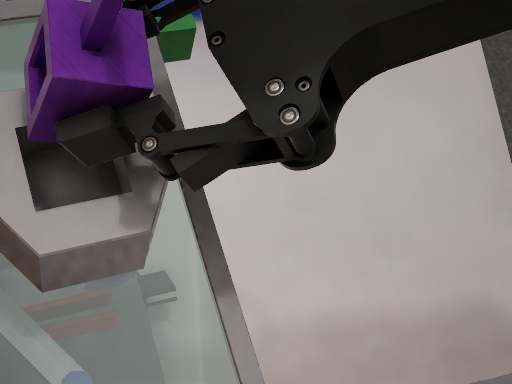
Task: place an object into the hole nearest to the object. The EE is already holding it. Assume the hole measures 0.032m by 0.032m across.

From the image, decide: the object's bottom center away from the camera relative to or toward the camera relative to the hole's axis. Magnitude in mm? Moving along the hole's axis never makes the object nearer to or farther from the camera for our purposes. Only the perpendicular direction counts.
away, 13.6 mm
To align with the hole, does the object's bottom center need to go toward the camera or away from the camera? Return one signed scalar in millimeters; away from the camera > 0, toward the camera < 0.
-13.6
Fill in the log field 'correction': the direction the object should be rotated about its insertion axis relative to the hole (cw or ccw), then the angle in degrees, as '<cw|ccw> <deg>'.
ccw 9
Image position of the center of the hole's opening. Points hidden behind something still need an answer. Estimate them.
x=73, y=159
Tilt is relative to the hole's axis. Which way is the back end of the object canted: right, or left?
It's canted right.
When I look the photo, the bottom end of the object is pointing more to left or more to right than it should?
left
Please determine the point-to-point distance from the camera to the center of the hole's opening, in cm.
27.9 cm
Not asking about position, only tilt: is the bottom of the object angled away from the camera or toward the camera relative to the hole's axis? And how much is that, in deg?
toward, 3°
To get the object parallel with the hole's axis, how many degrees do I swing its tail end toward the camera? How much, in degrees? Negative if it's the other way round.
3
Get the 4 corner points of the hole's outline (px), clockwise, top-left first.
x=14, y=127, x=108, y=111, x=132, y=191, x=35, y=211
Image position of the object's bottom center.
x=72, y=106
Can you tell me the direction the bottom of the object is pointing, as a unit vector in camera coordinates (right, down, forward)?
[-0.42, 0.48, 0.77]
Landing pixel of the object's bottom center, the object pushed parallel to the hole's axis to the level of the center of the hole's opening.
x=71, y=124
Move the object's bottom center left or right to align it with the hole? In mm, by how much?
right, 0.6 mm
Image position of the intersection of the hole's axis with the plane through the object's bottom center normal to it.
x=73, y=142
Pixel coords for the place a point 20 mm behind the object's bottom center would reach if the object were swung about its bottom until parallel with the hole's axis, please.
x=72, y=70
